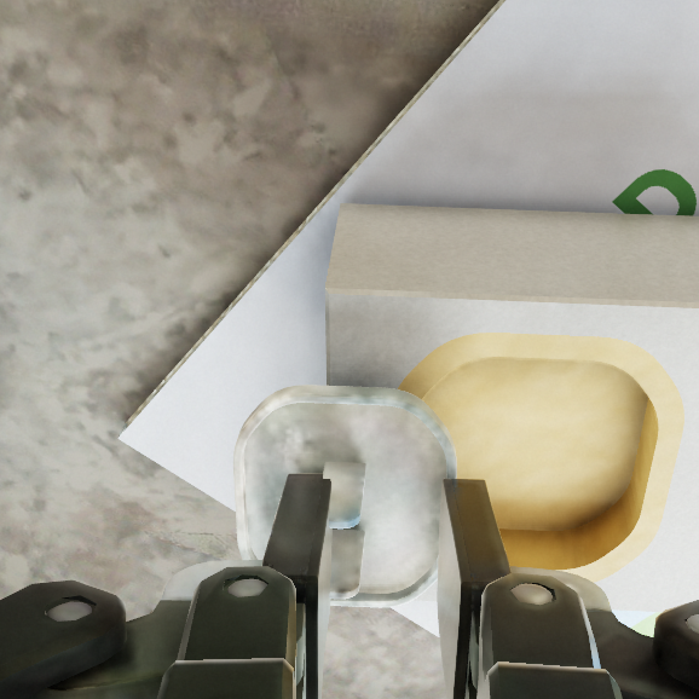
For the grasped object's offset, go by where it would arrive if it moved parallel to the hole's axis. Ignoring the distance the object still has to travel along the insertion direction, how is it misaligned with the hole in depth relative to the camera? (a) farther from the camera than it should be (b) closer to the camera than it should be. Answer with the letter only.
b

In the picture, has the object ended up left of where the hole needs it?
Yes

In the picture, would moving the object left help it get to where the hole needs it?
No

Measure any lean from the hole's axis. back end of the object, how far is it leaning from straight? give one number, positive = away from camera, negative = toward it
-7.2°

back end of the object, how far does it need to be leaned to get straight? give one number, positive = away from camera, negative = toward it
+7.2°
